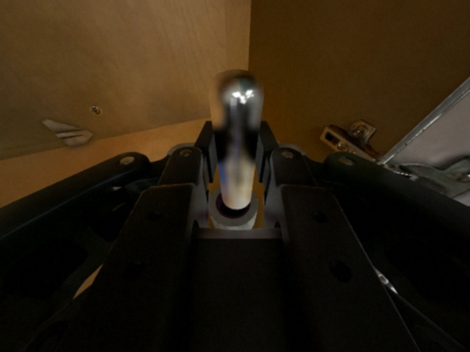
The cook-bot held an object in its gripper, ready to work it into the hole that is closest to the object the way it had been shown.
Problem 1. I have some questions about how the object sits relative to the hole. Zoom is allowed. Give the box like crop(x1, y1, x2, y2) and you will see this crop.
crop(140, 80, 310, 250)
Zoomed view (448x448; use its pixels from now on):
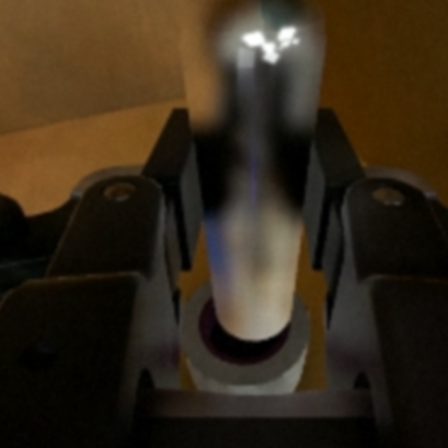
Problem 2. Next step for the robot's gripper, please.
Swing the object's rear end 3.7° towards the camera, pivoting on its leading end. Shift the object 0.4 cm left and 0.4 cm away from the camera. Then guide it straight in.
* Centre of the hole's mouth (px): (244, 321)
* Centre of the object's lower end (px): (253, 309)
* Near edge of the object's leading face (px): (255, 342)
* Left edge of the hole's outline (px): (204, 322)
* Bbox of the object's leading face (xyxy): [216, 280, 291, 342]
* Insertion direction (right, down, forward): [0.02, 0.64, 0.77]
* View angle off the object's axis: 34.5°
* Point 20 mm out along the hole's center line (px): (242, 292)
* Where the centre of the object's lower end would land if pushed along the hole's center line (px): (253, 330)
